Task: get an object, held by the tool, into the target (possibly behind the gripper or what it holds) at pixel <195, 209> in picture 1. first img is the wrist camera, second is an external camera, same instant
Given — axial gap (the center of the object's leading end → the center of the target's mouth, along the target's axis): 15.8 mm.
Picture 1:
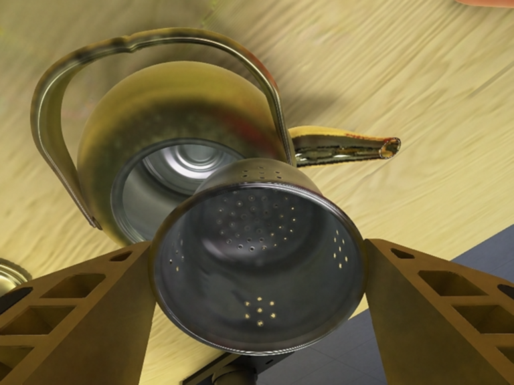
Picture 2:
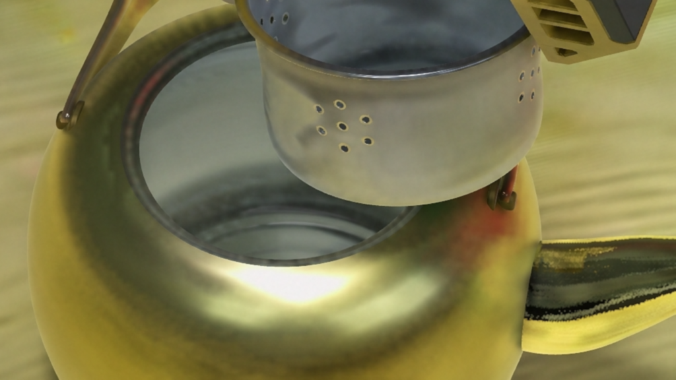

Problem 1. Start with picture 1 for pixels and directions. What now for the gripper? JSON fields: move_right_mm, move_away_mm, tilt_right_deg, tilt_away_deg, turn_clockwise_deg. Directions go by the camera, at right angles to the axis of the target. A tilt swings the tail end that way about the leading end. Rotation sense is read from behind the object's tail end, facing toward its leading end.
{"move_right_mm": -30.9, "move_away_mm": 1.4, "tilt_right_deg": 9, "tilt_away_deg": 9, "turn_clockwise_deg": 0}
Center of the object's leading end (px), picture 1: (257, 219)
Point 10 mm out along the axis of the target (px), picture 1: (194, 221)
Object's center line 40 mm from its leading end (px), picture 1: (259, 276)
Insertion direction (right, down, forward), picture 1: [-0.16, -0.53, 0.83]
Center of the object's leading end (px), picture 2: (405, 129)
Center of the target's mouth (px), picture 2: (285, 137)
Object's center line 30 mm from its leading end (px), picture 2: (398, 26)
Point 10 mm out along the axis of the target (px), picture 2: (284, 110)
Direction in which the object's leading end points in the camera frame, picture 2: [0.07, 0.78, 0.62]
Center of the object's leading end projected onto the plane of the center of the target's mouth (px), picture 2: (404, 172)
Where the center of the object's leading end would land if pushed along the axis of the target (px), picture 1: (253, 201)
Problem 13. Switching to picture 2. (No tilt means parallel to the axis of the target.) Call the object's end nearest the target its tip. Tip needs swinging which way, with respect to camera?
Away from the camera.
